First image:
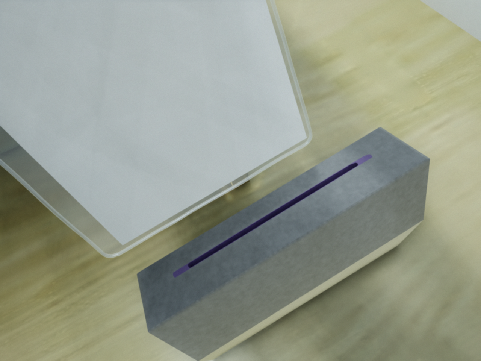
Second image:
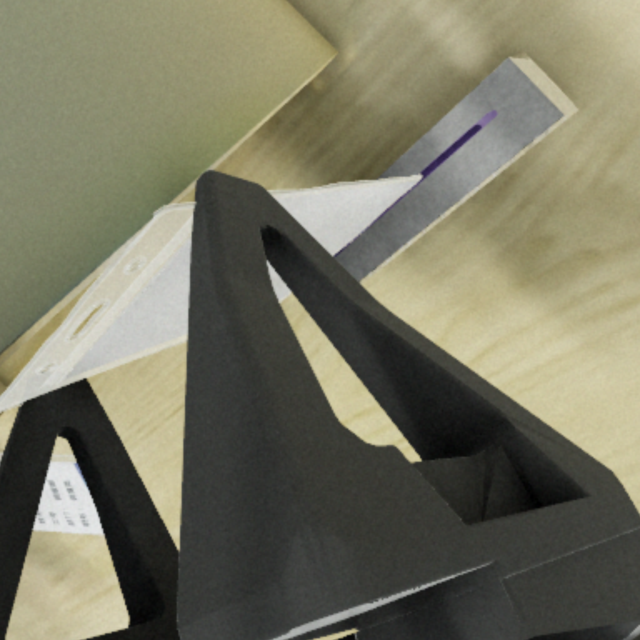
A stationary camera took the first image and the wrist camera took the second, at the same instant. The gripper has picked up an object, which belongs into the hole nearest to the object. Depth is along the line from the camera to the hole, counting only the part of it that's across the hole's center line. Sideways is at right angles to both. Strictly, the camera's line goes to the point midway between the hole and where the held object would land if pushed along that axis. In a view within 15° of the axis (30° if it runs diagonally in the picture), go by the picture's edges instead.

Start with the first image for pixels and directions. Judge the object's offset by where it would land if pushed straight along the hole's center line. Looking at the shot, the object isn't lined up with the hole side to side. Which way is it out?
Left

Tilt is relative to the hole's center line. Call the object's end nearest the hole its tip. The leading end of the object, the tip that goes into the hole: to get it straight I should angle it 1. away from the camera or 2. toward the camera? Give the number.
1

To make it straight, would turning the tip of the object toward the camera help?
No

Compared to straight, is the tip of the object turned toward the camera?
Yes

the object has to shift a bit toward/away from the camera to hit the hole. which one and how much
away, 3.9 mm
